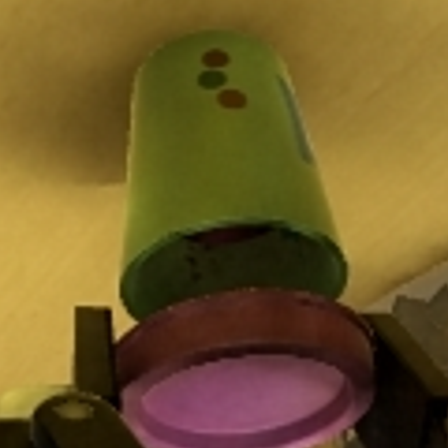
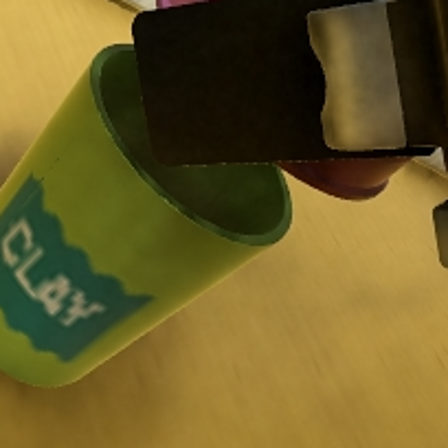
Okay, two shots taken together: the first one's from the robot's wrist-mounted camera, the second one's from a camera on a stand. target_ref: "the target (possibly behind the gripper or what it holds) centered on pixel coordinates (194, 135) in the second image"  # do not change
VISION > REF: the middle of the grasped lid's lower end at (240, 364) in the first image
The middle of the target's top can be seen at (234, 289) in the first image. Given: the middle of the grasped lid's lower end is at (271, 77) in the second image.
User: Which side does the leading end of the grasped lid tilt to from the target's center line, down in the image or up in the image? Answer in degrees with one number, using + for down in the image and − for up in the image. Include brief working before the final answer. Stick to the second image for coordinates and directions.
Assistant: Leading end at (271, 77)
10 mm back along its center line: (314, 37)
If it were straight, that would be at (313, 36)
The difference has a component of 1.3 px down in the image
At about 6.38 px/mm, that's 1.3 / 6.38 = 0.2 mm
Its tail end leans asin(0.2 / 10) = 1° that way, so its leading end points up in the image
So: -1
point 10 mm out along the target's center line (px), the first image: (239, 333)
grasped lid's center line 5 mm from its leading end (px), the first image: (243, 388)
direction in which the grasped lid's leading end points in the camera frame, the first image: [0.01, -0.77, 0.63]
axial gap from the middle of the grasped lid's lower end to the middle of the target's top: 17.5 mm
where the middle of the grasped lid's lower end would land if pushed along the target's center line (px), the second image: (204, 143)
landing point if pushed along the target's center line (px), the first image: (232, 283)
